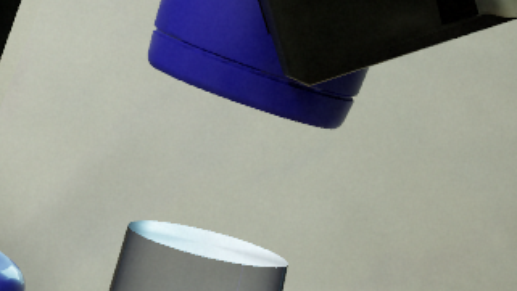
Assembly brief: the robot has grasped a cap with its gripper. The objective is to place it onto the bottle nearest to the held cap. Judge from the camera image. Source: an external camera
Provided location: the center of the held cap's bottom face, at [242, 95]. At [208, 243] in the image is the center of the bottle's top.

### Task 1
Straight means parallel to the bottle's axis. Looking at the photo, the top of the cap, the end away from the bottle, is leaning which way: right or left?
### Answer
right
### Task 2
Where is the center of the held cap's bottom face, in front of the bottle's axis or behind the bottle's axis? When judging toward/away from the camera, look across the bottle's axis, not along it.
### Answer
Behind
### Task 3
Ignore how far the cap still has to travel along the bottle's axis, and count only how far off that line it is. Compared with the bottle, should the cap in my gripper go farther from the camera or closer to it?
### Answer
It should go closer to the camera.
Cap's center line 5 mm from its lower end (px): [254, 62]
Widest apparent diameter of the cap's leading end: 208 px
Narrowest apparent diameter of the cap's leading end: 18 px
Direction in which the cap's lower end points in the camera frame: [-0.32, 0.94, 0.14]
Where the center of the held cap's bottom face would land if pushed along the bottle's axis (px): [208, 234]
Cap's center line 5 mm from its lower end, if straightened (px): [250, 61]
